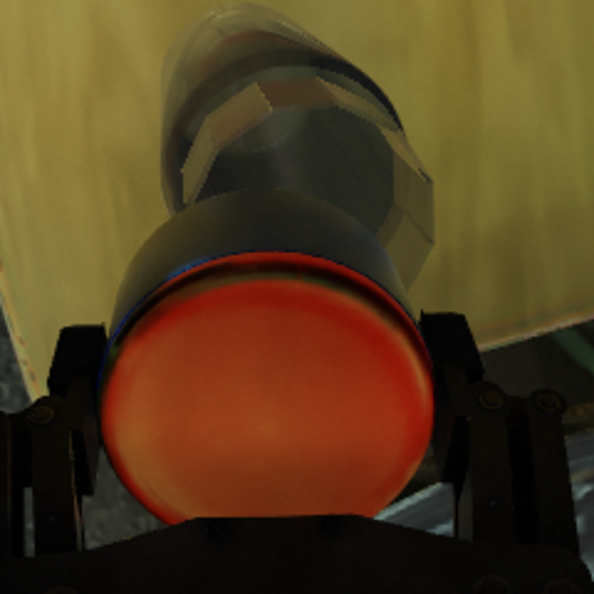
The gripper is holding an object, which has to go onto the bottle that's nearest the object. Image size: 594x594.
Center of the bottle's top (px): [313, 226]
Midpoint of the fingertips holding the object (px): [262, 345]
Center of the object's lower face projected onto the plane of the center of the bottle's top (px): [256, 310]
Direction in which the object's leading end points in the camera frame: [0.03, -0.25, 0.97]

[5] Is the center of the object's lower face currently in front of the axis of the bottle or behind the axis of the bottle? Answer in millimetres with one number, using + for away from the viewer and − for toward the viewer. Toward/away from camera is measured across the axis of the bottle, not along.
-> 14.4
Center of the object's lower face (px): [260, 327]

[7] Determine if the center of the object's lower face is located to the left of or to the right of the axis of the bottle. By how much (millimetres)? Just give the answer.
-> 18.0 mm left

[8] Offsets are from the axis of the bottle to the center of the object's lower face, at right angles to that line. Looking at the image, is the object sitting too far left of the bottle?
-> Yes
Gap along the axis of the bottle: 9.1 mm

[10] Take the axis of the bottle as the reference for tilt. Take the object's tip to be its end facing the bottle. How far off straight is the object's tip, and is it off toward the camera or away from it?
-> 2.4°, away from the camera

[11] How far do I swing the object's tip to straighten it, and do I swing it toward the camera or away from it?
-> 2.4°, toward the camera
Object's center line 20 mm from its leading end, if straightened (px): [271, 371]
